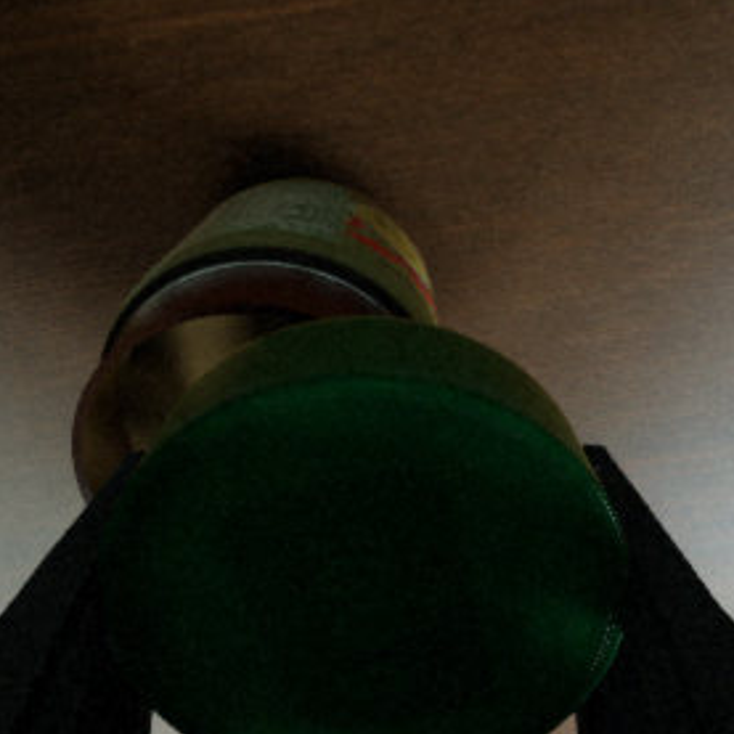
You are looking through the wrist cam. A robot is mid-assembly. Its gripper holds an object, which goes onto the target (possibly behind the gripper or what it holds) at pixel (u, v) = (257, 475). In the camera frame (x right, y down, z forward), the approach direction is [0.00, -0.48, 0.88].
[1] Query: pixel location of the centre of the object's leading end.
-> (368, 525)
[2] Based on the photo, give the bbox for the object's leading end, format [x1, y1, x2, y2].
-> [143, 315, 590, 684]
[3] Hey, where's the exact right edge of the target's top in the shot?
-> (437, 503)
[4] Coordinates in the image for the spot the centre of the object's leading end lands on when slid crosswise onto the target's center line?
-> (245, 517)
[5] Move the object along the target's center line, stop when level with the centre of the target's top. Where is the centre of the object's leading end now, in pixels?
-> (370, 483)
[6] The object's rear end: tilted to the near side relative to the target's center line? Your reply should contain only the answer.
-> yes
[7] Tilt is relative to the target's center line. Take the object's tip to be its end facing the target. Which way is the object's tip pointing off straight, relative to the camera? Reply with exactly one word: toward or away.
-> away
